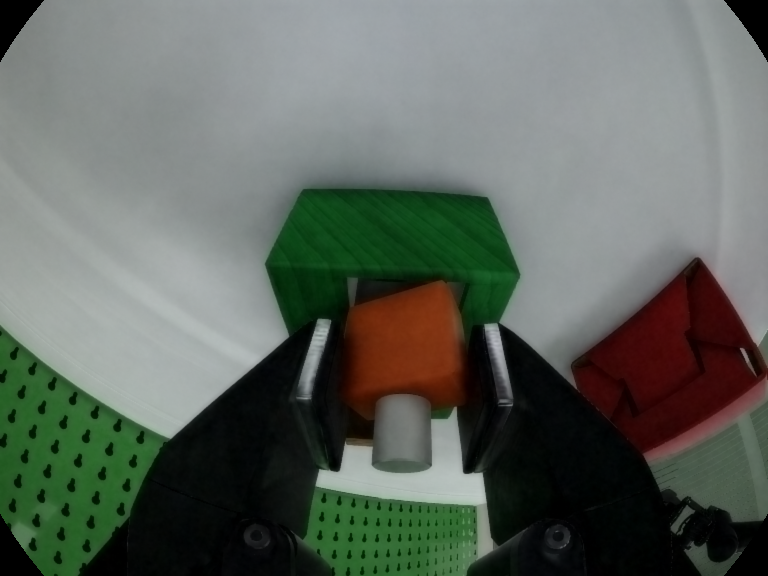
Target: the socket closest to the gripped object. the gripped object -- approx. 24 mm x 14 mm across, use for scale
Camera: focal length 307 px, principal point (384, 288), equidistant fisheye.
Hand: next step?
Swing the gripped object's rear end 3 deg further from the camera, pivoting on its leading end. Turn it 27 deg clockwise, as seen from its rear end. Then push it straight in.
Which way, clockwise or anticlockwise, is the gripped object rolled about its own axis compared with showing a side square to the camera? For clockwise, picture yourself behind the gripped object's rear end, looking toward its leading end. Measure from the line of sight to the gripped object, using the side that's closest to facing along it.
Anticlockwise
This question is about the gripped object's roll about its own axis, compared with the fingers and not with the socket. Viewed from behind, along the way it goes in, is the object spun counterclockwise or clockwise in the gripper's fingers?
counterclockwise
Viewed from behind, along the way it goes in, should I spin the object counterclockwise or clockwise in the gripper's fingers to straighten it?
clockwise
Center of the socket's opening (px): (404, 306)
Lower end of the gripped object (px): (404, 308)
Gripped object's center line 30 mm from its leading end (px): (402, 434)
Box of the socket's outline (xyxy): [344, 278, 467, 329]
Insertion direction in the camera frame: [0.04, -0.72, 0.70]
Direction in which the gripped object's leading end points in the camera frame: [0.05, -0.69, 0.73]
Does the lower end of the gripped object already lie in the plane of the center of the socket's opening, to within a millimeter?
Yes
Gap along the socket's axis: 1 mm
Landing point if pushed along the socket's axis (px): (404, 306)
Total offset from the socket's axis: 0 mm
